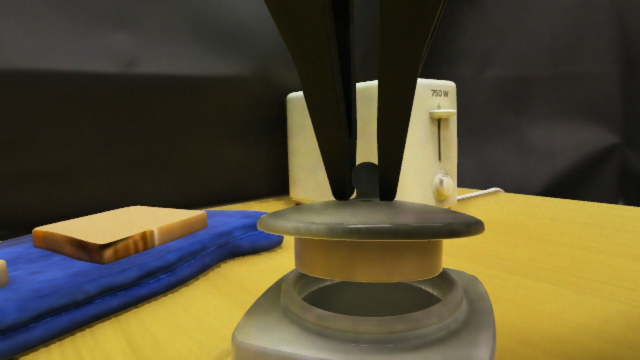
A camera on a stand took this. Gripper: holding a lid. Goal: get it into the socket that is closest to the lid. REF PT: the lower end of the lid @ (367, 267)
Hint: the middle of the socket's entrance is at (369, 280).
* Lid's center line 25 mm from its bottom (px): (367, 168)
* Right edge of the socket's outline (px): (447, 280)
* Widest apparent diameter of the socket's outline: 154 px
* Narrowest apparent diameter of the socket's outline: 59 px
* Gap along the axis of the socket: 5.9 mm
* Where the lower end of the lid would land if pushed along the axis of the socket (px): (367, 289)
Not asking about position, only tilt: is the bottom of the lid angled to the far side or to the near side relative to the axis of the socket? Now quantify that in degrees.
Near side, 10.1 degrees
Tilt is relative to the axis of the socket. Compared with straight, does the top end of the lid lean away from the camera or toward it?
away
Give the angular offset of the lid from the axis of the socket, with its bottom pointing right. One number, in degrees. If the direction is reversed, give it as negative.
-1.4
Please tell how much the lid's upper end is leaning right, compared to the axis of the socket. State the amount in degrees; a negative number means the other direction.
1.4
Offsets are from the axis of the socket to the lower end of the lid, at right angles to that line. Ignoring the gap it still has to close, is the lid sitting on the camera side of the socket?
Yes
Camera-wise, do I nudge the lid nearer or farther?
farther
